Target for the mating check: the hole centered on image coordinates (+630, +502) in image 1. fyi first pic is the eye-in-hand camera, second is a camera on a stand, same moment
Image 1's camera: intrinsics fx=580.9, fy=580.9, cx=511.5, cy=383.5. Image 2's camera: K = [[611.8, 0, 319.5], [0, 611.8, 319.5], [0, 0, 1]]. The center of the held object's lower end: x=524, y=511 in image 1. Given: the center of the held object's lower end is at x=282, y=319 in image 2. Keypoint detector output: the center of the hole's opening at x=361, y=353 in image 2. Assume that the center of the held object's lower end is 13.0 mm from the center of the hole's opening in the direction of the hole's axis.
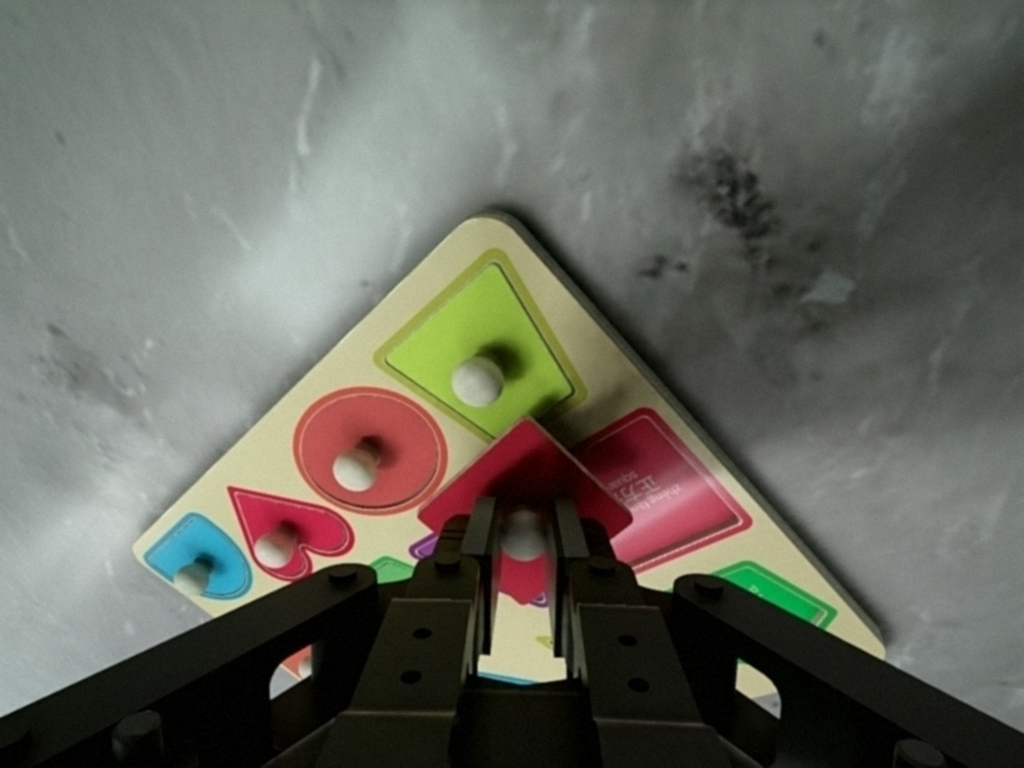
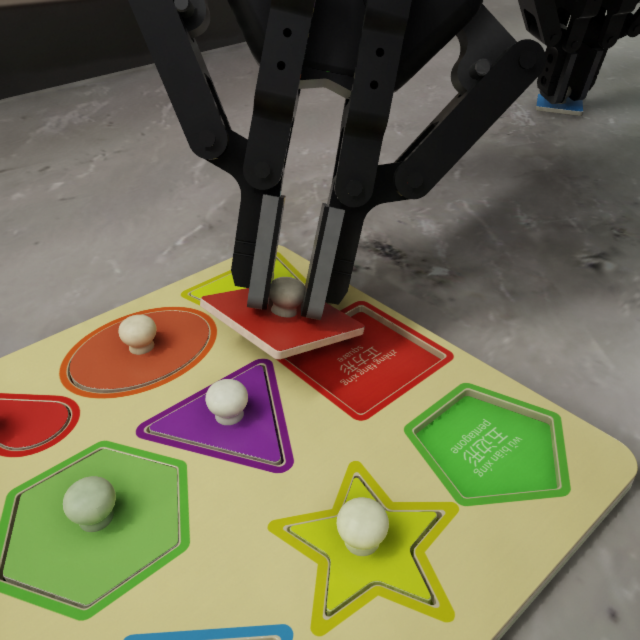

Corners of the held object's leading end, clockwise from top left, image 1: x=415, y=509, x=526, y=411, x=634, y=514, x=523, y=600
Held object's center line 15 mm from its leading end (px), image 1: x=524, y=545
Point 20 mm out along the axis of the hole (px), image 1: x=625, y=556
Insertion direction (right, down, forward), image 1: [0.23, -0.52, 0.82]
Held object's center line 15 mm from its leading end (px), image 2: x=289, y=280
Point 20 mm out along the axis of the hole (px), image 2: x=362, y=308
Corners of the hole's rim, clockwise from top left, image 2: x=276, y=351, x=361, y=304, x=447, y=355, x=360, y=415
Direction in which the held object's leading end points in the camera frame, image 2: [-0.19, 0.89, 0.42]
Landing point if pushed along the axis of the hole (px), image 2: x=284, y=348
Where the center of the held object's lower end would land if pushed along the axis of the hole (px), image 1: x=534, y=480
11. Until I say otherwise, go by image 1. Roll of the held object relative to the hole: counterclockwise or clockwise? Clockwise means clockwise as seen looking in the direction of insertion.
Counterclockwise
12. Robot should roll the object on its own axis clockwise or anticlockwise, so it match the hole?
clockwise
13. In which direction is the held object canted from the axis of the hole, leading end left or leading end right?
Left
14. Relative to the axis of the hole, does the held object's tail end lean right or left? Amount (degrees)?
Right, 10.5 degrees
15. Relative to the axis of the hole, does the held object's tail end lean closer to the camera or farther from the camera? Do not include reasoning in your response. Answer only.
Closer
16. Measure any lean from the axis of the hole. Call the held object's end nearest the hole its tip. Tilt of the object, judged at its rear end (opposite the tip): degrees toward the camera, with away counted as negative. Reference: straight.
13.2°
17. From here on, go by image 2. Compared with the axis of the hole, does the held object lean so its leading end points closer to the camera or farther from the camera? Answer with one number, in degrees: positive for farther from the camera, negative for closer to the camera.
-11.7
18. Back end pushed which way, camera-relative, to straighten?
Toward the camera.
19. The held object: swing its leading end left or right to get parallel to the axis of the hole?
Right
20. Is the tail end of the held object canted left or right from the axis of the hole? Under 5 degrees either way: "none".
Right
